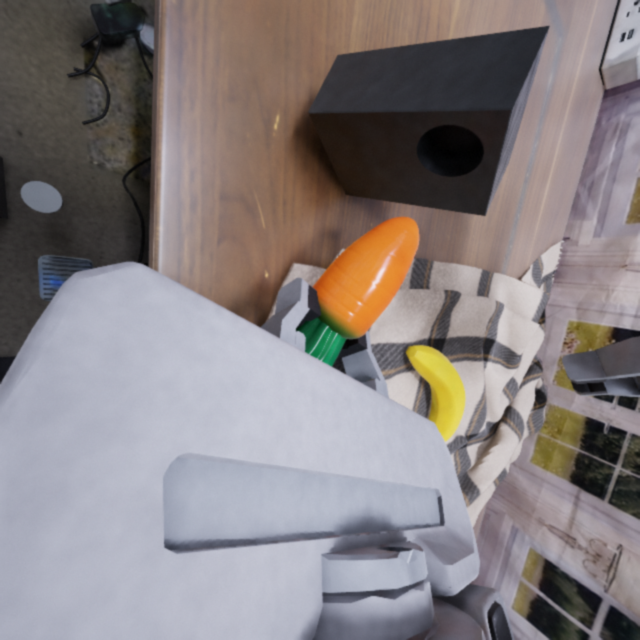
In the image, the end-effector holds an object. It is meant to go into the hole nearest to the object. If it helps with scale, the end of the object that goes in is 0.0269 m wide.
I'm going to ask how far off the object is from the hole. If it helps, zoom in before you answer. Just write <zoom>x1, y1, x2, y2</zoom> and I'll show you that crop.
<zoom>220, 80, 590, 450</zoom>
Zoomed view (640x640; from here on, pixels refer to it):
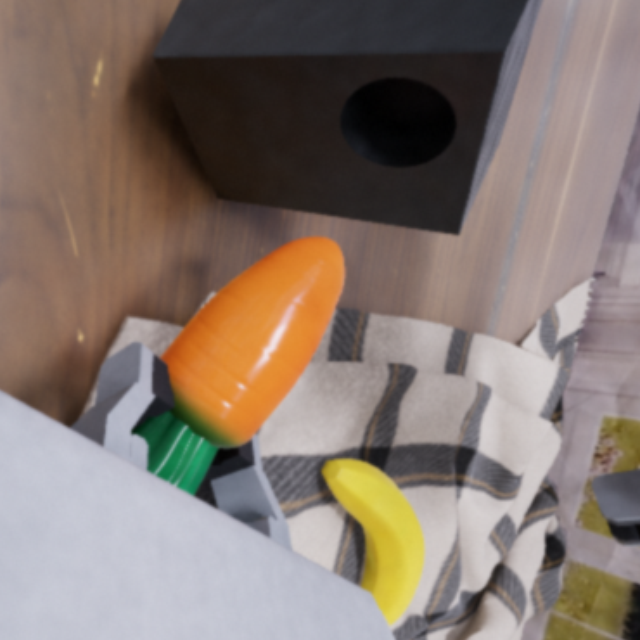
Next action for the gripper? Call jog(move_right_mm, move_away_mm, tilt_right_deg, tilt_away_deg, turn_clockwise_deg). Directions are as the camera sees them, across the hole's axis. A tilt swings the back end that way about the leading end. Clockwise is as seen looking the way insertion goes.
jog(2.0, -14.7, 15, -9, 0)
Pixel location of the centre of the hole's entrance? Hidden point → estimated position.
(394, 126)
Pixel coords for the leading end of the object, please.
(333, 242)
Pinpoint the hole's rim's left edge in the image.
(341, 110)
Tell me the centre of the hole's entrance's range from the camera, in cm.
16.5 cm
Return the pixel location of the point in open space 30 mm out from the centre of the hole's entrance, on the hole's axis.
(352, 219)
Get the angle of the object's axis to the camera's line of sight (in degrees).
69.8°
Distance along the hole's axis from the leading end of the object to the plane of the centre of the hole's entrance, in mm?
30 mm
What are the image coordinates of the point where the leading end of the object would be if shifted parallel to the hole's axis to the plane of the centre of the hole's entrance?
(371, 160)
